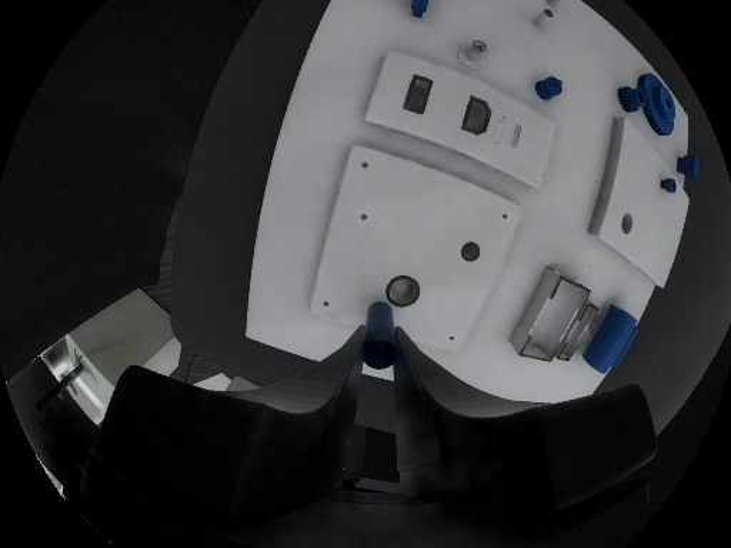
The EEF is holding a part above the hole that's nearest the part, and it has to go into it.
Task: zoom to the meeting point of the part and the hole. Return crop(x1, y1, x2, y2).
crop(310, 250, 460, 400)
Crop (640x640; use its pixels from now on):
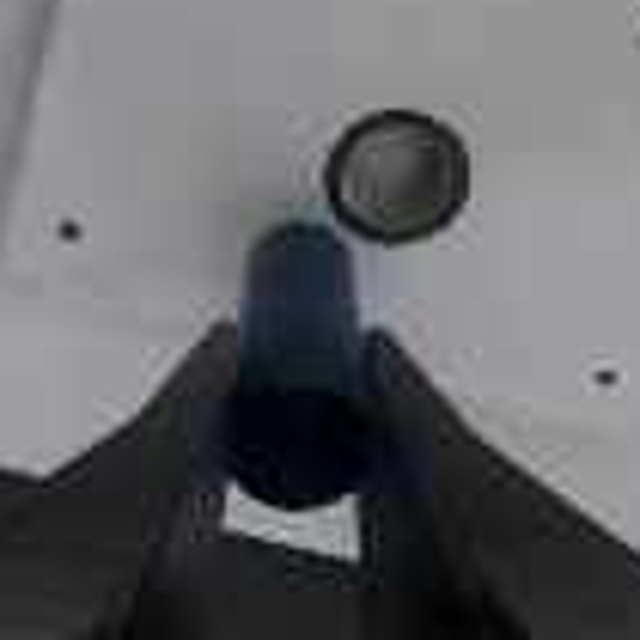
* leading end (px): [299, 271]
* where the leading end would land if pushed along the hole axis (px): [299, 253]
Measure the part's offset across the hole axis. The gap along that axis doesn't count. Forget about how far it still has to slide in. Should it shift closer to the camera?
Yes
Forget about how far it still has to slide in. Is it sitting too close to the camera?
No
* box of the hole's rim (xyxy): [340, 125, 455, 232]
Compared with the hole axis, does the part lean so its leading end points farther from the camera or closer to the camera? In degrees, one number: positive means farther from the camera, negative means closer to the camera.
5
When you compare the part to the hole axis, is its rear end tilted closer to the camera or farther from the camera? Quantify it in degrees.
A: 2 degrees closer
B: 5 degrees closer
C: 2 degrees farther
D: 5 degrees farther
B
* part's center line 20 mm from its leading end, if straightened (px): [298, 343]
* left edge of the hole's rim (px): [340, 185]
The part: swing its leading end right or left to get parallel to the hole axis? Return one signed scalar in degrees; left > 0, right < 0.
-1
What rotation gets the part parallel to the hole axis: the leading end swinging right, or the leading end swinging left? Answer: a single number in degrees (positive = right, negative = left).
1
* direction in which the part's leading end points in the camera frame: [0.06, -0.24, 0.97]
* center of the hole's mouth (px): [398, 180]
